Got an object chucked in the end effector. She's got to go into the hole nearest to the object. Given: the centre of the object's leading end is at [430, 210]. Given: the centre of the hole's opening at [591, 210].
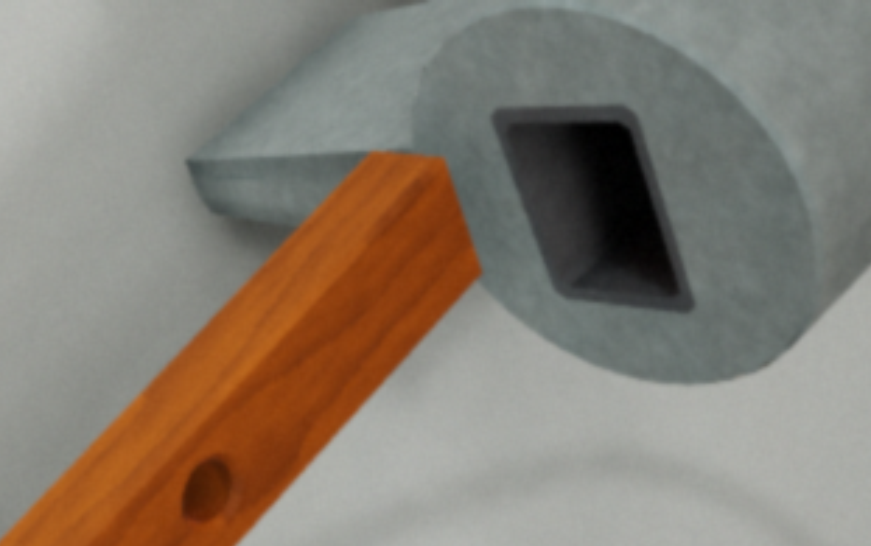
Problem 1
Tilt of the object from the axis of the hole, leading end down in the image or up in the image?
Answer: up

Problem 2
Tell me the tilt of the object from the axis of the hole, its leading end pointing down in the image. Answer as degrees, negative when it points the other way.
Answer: -4

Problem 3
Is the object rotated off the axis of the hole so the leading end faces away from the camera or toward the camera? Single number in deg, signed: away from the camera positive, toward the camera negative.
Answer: 1

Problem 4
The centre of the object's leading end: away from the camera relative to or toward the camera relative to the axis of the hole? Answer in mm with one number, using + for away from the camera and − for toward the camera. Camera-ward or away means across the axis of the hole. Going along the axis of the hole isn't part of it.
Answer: 7.1

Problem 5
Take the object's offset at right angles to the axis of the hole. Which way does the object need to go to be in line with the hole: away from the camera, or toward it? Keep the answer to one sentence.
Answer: It needs to go toward the camera.

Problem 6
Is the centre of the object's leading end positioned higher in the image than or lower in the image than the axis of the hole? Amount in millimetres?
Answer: higher, 11.7 mm

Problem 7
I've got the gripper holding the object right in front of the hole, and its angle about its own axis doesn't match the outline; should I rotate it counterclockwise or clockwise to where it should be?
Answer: Rotate it 7° counterclockwise.

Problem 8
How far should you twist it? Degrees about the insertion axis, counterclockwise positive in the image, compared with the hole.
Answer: +7

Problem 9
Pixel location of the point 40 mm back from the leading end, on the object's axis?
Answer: [191, 466]

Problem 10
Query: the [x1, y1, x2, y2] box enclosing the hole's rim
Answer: [502, 121, 682, 299]

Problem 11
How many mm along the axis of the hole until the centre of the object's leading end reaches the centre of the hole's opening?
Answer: 8.4 mm

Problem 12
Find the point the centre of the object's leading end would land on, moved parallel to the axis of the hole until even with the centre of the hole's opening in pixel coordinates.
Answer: [481, 163]
